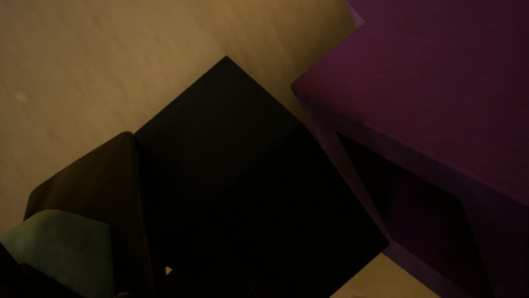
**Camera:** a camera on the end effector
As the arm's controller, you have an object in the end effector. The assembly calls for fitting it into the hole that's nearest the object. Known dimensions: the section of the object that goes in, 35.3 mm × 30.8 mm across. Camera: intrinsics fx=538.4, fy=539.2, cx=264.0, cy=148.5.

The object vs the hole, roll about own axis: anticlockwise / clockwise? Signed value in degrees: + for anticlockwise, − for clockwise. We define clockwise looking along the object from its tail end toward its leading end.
-1
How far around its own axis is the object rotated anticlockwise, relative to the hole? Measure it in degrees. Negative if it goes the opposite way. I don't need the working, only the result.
-1
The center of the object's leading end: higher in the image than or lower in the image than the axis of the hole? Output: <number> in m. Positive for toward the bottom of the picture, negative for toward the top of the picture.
-0.0239
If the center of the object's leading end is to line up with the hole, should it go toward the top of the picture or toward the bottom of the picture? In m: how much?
0.0239 m down
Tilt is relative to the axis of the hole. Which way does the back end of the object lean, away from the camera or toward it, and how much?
Away from the camera, 9 degrees.
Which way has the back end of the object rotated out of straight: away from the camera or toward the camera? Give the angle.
Away from the camera, 9°
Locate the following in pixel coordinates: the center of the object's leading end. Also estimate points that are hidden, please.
[309, 148]
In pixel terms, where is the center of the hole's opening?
[417, 222]
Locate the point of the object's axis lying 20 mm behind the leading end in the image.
[227, 219]
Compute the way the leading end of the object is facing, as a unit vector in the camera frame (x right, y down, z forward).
[0.75, -0.66, 0.03]
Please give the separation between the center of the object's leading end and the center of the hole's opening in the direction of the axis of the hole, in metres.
0.0078
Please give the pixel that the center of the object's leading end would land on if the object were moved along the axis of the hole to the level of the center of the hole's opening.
[339, 121]
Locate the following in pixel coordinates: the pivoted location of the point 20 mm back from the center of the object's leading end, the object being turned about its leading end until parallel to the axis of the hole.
[226, 219]
